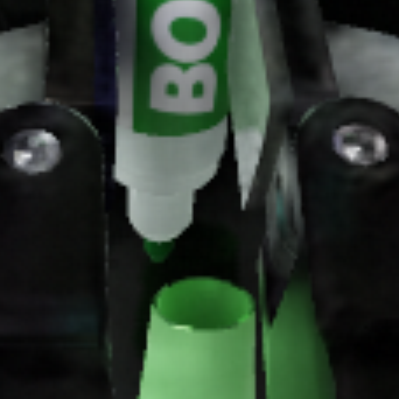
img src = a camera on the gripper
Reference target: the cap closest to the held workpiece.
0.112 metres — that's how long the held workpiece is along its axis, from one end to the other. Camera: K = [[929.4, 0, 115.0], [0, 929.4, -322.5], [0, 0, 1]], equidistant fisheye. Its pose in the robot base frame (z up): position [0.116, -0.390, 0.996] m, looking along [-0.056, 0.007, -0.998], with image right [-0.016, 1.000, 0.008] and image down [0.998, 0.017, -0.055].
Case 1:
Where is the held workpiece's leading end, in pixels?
(157, 259)

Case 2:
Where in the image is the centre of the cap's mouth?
(203, 303)

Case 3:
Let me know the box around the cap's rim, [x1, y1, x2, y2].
[157, 279, 250, 329]

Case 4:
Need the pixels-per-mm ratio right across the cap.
6.7

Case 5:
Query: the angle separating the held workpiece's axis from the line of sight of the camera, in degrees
48

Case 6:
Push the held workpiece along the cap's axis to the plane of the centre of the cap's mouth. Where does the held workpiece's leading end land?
(156, 288)

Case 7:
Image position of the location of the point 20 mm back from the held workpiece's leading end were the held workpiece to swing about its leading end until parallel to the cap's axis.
(162, 147)

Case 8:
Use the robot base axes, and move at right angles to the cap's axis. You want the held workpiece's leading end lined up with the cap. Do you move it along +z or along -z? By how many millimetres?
5 mm +z

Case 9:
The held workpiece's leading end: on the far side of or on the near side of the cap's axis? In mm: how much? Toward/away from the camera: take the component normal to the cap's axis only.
4 mm to the far side

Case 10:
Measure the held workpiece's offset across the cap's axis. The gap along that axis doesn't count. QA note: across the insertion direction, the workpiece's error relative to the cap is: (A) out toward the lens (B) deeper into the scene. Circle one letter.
B

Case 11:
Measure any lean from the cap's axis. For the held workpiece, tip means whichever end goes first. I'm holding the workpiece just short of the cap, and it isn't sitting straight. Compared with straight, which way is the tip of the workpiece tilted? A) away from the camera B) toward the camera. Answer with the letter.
A

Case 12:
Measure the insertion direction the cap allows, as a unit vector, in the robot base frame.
[1.00, 0.00, 0.00]

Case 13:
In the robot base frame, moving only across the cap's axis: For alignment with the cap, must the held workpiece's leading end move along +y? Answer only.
Yes

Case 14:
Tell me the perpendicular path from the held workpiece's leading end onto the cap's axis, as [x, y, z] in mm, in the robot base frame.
[0.0, 6.7, 4.6]

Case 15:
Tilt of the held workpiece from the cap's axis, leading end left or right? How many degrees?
1° left

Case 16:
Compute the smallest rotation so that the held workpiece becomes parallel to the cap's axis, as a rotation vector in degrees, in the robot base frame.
[0, -10, 0]

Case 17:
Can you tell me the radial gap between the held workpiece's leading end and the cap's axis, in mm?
8
